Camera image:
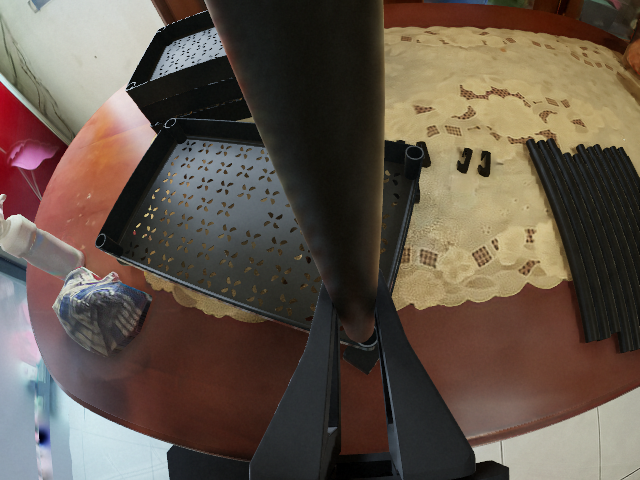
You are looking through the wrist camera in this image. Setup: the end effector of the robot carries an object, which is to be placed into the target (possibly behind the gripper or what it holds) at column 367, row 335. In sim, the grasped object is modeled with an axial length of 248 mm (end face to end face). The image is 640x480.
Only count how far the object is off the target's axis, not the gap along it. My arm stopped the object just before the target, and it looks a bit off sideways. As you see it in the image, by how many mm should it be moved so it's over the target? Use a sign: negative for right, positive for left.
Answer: -4.1 mm
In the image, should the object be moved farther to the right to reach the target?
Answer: Yes
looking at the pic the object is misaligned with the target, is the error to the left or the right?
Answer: to the left
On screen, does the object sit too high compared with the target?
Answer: No
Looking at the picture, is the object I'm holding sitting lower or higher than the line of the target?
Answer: lower
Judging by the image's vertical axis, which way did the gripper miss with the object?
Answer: Down
